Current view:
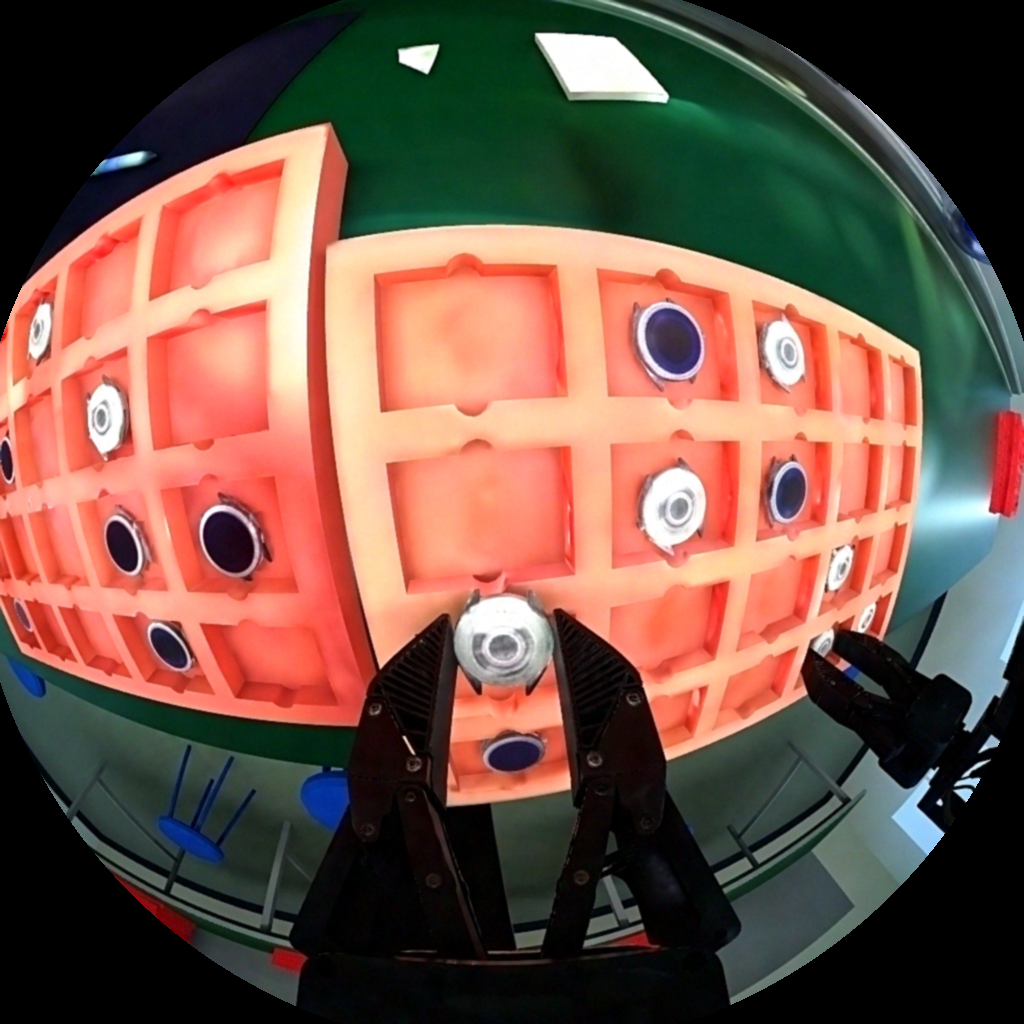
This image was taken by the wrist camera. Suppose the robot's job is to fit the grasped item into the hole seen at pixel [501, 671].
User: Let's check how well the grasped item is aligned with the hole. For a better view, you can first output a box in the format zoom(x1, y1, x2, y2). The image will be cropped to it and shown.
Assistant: zoom(360, 400, 730, 770)
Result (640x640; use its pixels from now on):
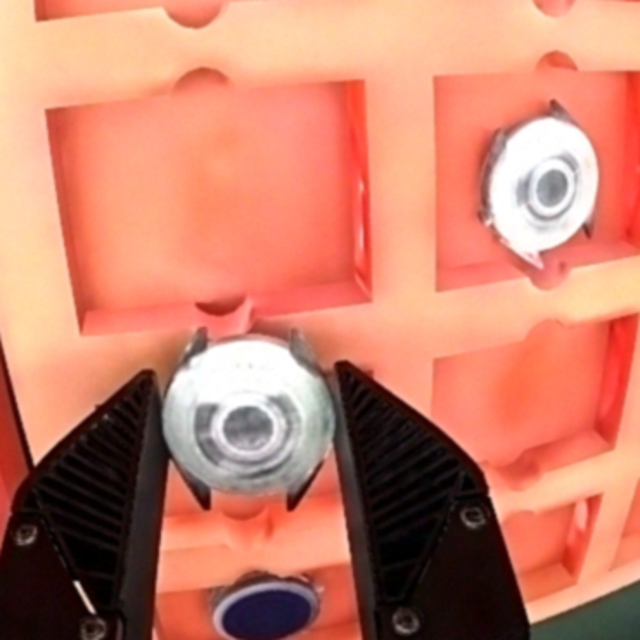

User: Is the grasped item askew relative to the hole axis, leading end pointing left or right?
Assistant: Right

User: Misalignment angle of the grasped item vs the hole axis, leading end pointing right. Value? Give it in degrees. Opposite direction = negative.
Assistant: +7

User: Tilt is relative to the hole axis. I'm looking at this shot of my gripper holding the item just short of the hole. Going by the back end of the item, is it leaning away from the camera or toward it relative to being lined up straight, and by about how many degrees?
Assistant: Toward the camera, 12°

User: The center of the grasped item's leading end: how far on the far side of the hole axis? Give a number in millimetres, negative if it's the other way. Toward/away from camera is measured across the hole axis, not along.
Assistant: -33

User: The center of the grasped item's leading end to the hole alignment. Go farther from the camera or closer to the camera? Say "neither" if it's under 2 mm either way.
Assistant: Farther

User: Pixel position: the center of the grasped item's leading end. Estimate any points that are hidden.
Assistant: (248, 411)

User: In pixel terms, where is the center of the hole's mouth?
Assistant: (245, 470)

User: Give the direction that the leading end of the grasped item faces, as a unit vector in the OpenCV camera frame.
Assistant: [-0.01, -0.06, 1.00]

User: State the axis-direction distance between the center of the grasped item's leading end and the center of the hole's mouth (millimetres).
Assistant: 18 mm

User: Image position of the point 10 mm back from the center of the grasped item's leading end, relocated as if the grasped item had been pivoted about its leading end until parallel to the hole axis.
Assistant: (254, 434)

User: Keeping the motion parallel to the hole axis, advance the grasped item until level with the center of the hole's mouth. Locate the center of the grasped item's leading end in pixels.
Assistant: (239, 375)
